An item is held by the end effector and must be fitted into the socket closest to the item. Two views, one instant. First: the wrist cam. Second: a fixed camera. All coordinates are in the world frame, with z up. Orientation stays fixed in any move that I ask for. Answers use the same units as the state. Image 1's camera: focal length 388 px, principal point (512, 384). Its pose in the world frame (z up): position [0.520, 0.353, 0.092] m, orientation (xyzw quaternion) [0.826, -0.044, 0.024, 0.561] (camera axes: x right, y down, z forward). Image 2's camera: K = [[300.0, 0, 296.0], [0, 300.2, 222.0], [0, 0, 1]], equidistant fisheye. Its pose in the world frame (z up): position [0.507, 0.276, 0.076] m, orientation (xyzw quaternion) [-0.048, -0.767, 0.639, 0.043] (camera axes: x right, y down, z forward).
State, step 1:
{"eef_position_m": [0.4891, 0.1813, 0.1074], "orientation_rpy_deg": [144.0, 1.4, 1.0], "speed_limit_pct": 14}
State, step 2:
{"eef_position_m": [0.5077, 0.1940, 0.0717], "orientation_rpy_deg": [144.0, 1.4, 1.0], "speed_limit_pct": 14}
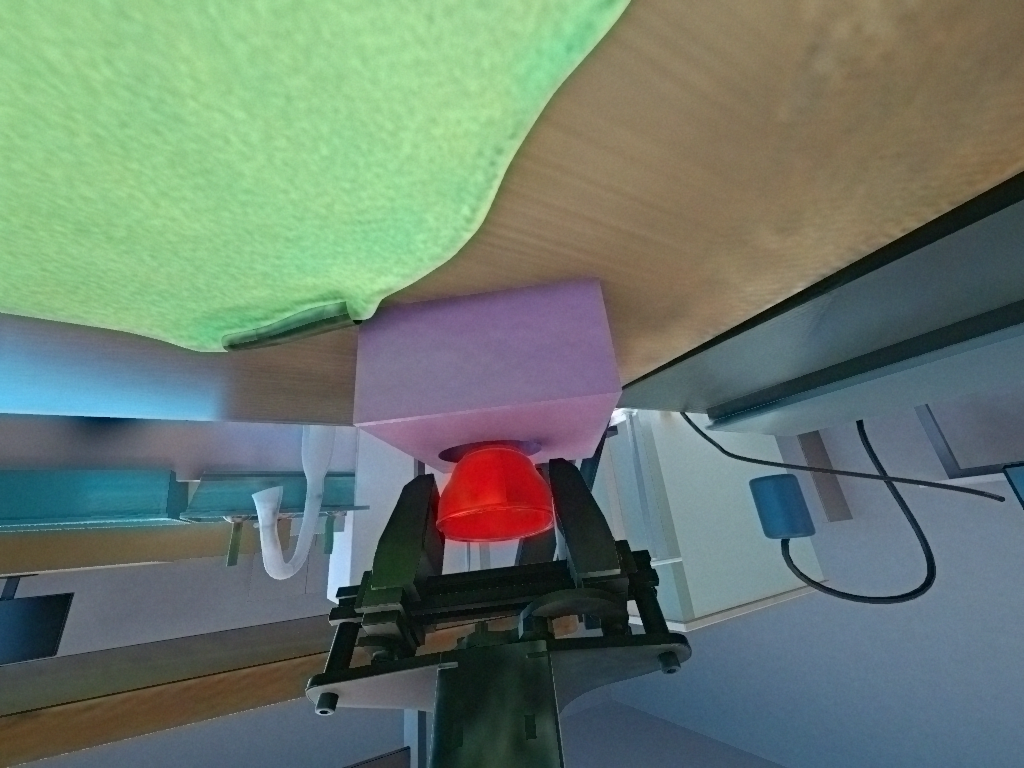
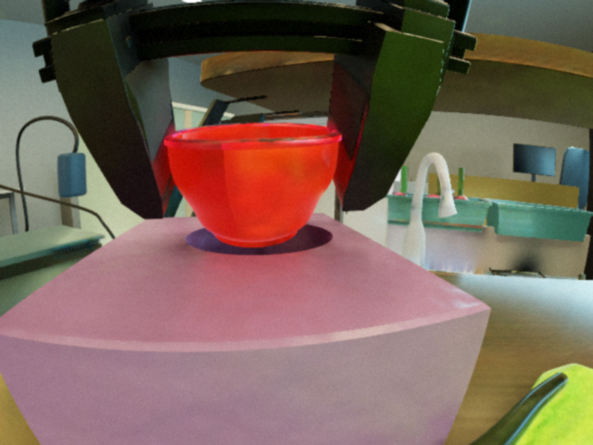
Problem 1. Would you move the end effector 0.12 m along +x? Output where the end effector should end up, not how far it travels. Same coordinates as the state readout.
[0.6277, 0.1940, 0.0717]
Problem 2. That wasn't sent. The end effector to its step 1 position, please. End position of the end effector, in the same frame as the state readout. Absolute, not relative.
[0.4891, 0.1813, 0.1074]
